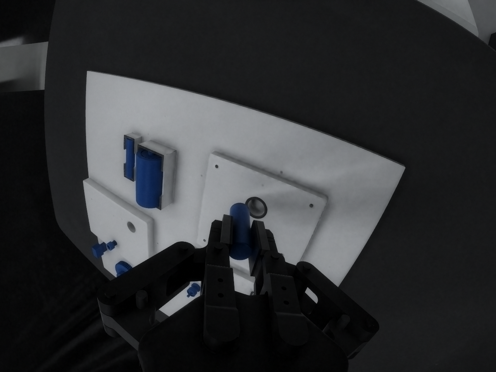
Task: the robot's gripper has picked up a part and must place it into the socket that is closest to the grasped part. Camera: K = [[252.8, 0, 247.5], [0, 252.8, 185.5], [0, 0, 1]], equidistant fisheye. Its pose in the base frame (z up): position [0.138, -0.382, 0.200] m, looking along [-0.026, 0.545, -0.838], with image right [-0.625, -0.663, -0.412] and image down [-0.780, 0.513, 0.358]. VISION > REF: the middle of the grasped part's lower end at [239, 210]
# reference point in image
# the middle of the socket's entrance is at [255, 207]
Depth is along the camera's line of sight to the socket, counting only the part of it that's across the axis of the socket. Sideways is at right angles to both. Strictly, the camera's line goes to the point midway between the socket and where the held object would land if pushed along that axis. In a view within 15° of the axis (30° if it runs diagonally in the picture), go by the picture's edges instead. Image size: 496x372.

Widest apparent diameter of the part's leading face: 20 px
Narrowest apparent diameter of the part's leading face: 16 px
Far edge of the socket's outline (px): [250, 213]
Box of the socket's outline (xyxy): [247, 199, 264, 216]
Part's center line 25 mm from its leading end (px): [239, 229]
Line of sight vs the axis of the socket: 35°
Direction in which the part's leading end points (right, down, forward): [-0.03, -0.45, 0.89]
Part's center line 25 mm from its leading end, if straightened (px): [224, 225]
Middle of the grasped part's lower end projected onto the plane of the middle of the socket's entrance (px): [251, 199]
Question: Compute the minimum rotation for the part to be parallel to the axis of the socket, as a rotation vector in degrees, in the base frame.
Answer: [-17, 20, 0]
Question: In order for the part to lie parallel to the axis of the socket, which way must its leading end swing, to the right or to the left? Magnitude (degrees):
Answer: 23° right
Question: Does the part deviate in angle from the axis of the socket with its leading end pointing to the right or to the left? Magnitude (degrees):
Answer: 23° left
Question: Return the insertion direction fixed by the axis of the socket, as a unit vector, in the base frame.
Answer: [0.00, 0.00, -1.00]
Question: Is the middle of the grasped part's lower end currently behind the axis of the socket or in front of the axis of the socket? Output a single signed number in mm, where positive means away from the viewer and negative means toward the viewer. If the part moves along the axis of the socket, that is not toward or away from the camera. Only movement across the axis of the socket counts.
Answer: -3
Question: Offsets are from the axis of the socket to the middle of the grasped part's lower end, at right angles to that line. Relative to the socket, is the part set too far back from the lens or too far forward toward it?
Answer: Too far forward toward the lens, 3 mm.
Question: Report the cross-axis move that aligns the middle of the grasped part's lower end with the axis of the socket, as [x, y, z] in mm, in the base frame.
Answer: [-8.8, 1.8, 0.0]
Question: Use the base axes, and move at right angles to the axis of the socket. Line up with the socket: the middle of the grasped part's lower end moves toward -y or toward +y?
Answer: +y
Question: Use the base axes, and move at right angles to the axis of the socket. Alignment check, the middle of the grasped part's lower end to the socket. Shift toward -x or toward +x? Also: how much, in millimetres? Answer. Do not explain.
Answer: 9 mm -x
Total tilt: 26°
